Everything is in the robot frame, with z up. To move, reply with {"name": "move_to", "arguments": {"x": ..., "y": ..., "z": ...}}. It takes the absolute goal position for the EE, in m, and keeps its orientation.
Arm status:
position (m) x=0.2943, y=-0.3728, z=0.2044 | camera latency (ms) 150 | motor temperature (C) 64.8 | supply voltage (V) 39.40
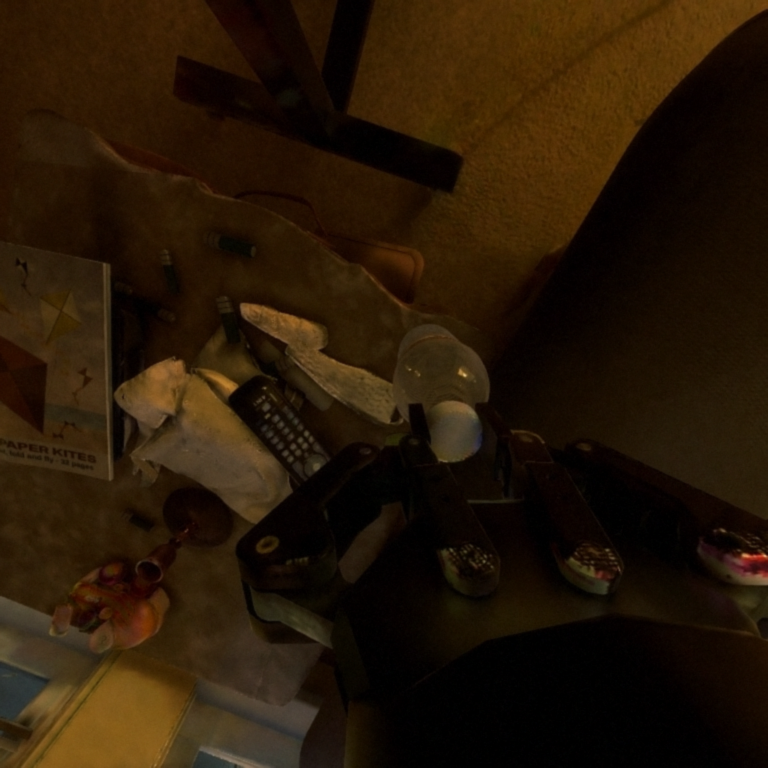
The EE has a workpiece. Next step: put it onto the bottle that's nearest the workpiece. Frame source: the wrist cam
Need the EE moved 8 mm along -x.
{"name": "move_to", "arguments": {"x": 0.2863, "y": -0.3728, "z": 0.2044}}
